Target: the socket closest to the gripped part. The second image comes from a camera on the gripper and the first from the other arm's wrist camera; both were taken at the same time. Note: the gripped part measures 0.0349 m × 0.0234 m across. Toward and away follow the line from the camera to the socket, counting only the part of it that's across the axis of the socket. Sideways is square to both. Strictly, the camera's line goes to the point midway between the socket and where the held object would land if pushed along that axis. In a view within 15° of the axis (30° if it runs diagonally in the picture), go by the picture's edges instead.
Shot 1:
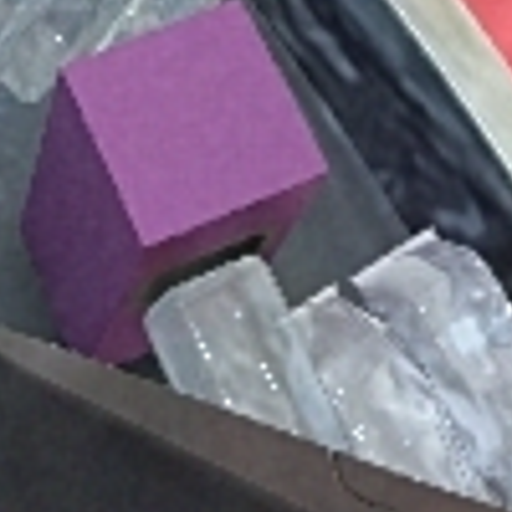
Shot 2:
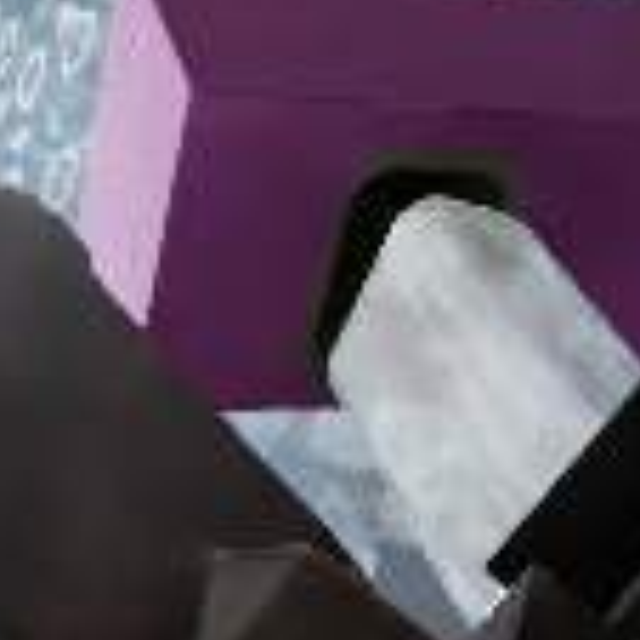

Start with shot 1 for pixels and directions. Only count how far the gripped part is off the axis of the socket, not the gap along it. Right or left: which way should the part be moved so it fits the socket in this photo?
right
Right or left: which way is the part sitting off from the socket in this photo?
left
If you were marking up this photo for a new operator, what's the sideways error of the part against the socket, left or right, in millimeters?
Left, 3 mm
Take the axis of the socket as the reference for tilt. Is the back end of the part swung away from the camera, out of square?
Yes
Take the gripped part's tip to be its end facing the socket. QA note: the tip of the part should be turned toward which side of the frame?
Right
